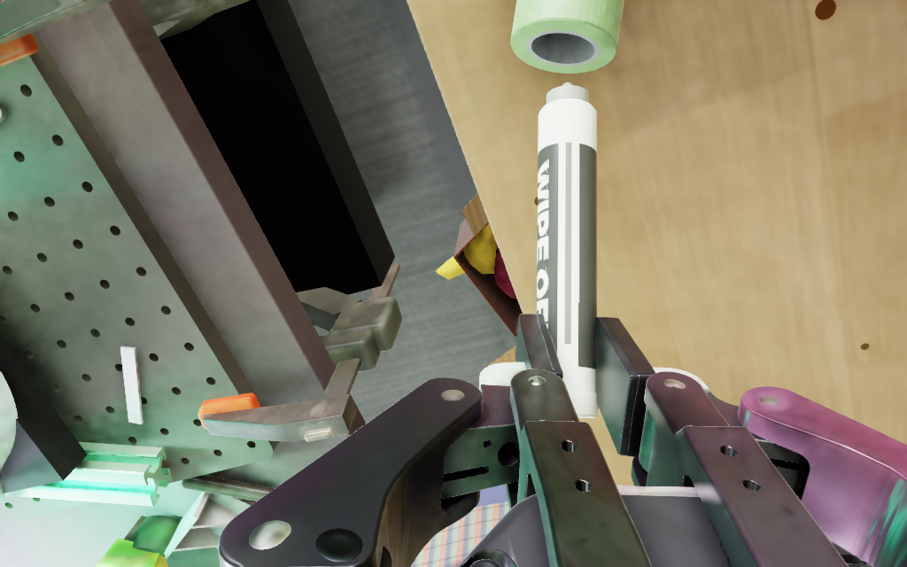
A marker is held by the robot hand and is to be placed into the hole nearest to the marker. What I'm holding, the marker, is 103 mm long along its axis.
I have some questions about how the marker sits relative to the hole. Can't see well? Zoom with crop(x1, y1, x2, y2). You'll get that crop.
crop(410, 0, 740, 330)
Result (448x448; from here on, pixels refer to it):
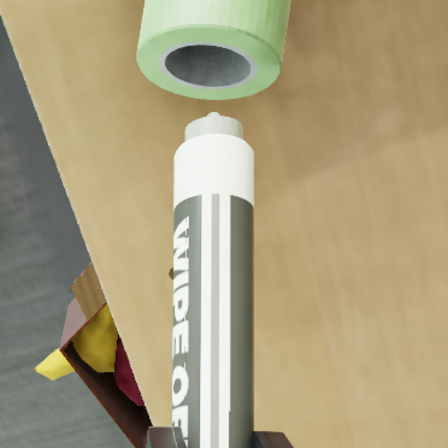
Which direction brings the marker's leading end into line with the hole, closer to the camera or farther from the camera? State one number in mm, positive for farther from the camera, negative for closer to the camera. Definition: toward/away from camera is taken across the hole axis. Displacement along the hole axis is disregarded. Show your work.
Leading end at x=213, y=112, hole at x=207, y=66
Gap along the axis ≈ 13.8 mm
Pushed straight in, it lands at x=222, y=56
Its miss has a component of 11.8 px closer to the camera
Scale that way ≈ 2.19 px/mm
Offset = 11.8 / 2.19 = 5.4 mm
Final answer: 5.4
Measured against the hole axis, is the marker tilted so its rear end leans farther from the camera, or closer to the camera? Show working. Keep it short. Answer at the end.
If it were straight, the marker would be seen about 65° from end-on
It's seen about 61° from end-on
Its rear end leans 65 - 61 = 4° closer to the camera, so its leading end points farther from the camera
Final answer: closer
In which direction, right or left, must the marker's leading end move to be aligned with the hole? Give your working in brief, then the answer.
Leading end at x=213, y=112, hole at x=207, y=66
Gap along the axis ≈ 13.8 mm
Pushed straight in, it lands at x=222, y=56
Its miss has a component of 13.2 px right
Scale that way ≈ 4.29 px/mm
Offset = 13.2 / 4.29 = 3.1 mm
Final answer: left
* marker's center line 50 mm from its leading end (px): x=213, y=322
